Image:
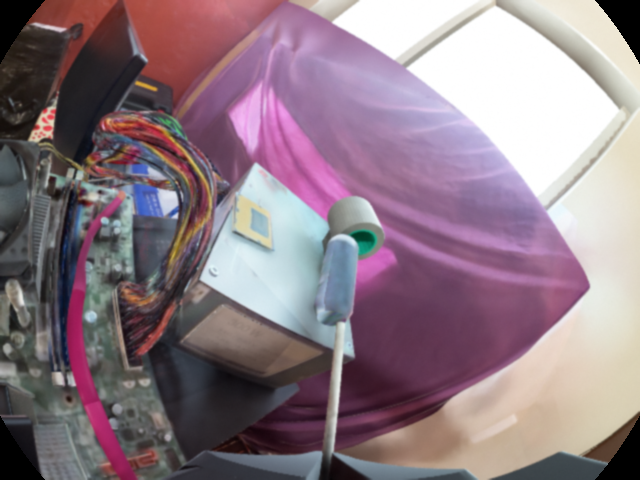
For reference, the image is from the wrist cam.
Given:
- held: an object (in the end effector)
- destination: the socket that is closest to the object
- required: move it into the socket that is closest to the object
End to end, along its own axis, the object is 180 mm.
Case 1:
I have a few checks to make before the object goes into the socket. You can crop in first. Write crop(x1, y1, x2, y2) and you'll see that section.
crop(280, 220, 410, 350)
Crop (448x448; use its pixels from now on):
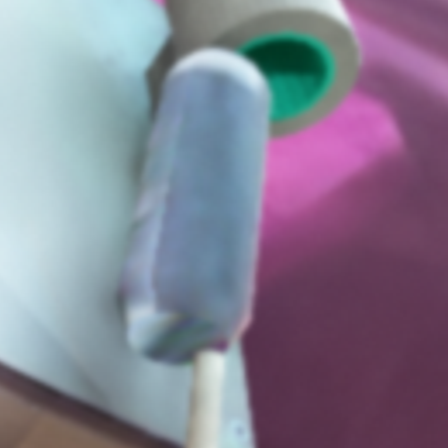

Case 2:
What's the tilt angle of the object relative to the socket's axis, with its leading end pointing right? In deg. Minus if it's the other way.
14

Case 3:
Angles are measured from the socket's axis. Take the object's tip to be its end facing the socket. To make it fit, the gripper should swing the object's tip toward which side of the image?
Left

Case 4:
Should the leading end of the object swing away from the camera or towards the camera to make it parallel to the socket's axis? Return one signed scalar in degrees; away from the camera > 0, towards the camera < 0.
-7

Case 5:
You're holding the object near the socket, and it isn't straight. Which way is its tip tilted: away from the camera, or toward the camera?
away

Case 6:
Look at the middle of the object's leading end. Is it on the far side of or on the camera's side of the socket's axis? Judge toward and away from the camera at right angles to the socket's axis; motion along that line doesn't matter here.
Camera's side

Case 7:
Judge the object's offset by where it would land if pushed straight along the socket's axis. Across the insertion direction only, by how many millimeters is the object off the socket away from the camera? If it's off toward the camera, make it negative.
-7.0 mm

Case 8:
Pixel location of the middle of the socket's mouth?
[275, 79]

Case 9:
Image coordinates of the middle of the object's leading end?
[218, 80]

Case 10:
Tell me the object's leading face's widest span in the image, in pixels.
89 px

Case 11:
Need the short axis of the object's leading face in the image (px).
67 px

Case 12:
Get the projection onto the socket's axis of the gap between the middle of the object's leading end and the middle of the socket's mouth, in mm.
1.8 mm

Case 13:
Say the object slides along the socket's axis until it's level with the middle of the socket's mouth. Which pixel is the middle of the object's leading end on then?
[216, 74]

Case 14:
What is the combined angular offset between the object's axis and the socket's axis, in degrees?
16 degrees
